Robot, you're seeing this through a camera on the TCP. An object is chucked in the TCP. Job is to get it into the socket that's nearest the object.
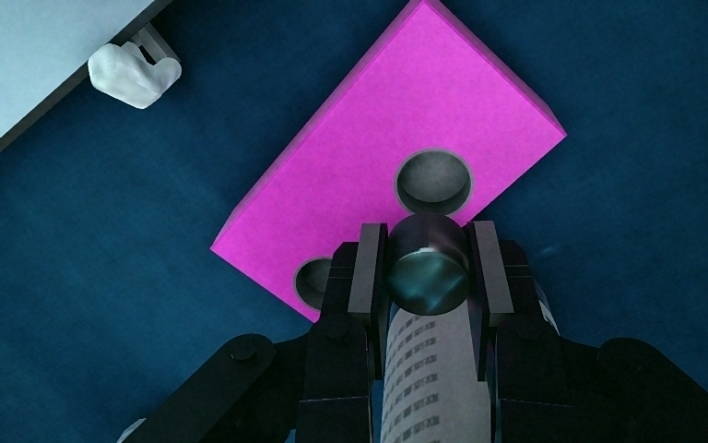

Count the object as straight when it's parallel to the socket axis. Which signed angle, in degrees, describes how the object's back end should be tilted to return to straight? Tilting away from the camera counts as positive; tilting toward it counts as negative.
-4.4°

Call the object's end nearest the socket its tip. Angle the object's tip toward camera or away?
away

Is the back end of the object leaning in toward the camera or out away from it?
away

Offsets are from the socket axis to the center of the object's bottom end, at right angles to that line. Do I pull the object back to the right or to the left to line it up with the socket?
right

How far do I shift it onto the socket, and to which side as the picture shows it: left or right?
2.7 mm to the right

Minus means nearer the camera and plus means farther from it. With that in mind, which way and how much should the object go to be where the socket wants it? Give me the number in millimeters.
-7.2 mm

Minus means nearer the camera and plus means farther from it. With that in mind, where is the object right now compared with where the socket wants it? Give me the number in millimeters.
+7.2 mm
